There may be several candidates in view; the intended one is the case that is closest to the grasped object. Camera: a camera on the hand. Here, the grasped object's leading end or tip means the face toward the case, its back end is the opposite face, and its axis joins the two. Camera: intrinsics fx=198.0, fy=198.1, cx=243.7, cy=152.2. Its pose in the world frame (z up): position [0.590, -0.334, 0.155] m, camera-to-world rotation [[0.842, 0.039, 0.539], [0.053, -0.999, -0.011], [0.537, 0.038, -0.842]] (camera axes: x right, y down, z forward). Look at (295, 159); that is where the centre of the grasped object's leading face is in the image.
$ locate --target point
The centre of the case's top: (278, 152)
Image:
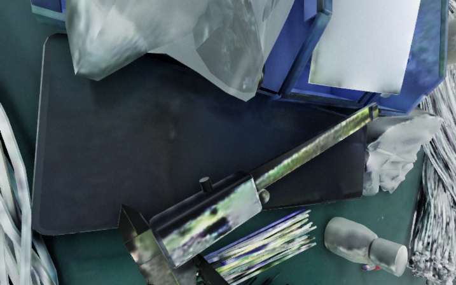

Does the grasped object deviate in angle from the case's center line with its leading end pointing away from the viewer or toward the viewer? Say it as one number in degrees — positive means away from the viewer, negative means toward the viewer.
+1
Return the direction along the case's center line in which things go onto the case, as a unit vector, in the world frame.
[0.00, 0.00, -1.00]
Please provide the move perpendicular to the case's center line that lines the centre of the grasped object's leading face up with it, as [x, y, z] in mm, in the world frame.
[0.4, 4.3, 0.0]
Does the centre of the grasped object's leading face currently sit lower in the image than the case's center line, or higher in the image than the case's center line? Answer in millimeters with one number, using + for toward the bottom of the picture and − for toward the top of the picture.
+4
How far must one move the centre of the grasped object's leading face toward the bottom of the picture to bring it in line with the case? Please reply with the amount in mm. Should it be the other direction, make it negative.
-4
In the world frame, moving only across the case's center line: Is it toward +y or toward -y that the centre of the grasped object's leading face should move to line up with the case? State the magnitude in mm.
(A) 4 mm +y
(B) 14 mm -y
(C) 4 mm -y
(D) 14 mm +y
A
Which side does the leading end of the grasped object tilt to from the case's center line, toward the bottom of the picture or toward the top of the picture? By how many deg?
up, 5°
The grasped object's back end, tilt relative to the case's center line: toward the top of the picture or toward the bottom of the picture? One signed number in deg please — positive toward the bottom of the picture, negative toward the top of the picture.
+5
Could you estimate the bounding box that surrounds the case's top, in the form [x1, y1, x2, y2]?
[29, 26, 368, 238]
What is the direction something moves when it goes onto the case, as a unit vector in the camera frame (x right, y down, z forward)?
[-0.54, -0.04, 0.84]
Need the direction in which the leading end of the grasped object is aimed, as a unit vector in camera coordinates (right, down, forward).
[-0.52, -0.13, 0.85]
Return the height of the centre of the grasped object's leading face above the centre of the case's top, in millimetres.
21 mm
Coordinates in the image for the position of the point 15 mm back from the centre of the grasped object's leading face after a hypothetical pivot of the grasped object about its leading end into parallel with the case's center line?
(311, 160)
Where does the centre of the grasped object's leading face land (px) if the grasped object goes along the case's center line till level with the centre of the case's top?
(278, 157)
